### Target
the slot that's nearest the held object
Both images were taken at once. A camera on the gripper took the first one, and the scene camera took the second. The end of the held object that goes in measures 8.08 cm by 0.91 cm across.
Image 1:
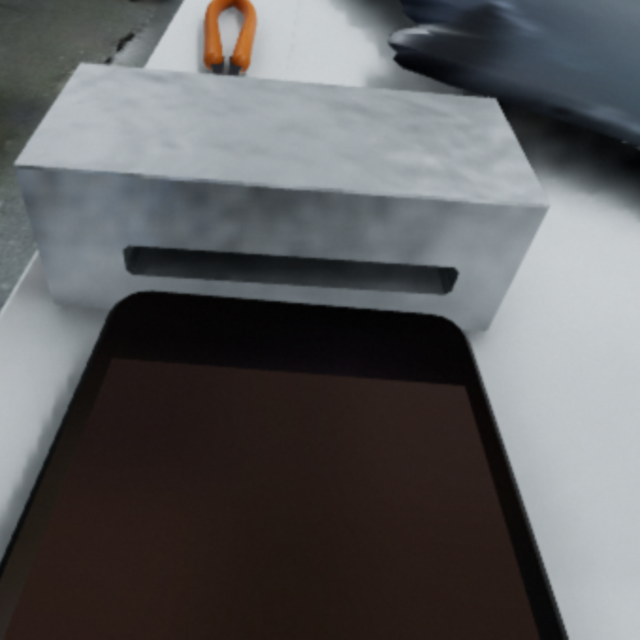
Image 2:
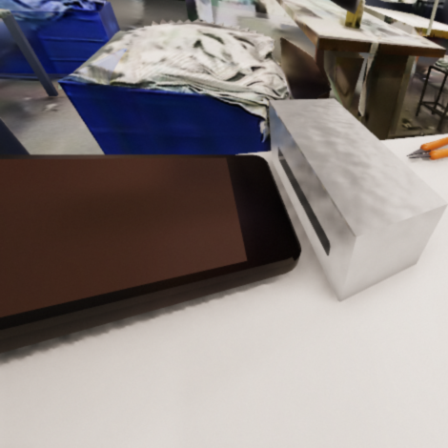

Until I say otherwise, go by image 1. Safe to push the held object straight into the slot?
Not yet. Swing the held object's tail end 9° away from the camera, pivoting on its leading end. Move the held object 4 mm towards the camera. Then slide it straight in.
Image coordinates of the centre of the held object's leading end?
x=291, y=312
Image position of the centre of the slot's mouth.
x=292, y=271
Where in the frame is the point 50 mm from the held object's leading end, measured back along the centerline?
x=284, y=528
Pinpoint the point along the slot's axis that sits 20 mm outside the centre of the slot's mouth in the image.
x=291, y=339
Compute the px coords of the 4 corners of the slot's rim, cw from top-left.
x=122, y=244, x=461, y=267, x=450, y=295, x=126, y=274
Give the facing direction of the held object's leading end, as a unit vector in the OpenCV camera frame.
[0.01, -0.51, 0.86]
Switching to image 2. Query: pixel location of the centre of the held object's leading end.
x=280, y=201
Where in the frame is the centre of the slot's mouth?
x=298, y=192
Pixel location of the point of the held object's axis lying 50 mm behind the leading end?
x=158, y=214
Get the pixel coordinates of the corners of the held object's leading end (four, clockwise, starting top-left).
x=266, y=156, x=304, y=250, x=300, y=263, x=264, y=168
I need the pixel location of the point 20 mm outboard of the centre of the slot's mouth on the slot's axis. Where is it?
x=259, y=200
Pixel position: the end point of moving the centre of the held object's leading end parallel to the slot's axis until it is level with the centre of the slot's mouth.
x=298, y=197
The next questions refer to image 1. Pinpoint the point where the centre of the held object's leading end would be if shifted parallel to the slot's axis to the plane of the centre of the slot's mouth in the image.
x=292, y=281
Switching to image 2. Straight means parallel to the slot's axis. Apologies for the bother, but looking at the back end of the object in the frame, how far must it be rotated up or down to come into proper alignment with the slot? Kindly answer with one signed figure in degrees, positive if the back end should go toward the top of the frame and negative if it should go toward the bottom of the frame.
-7°
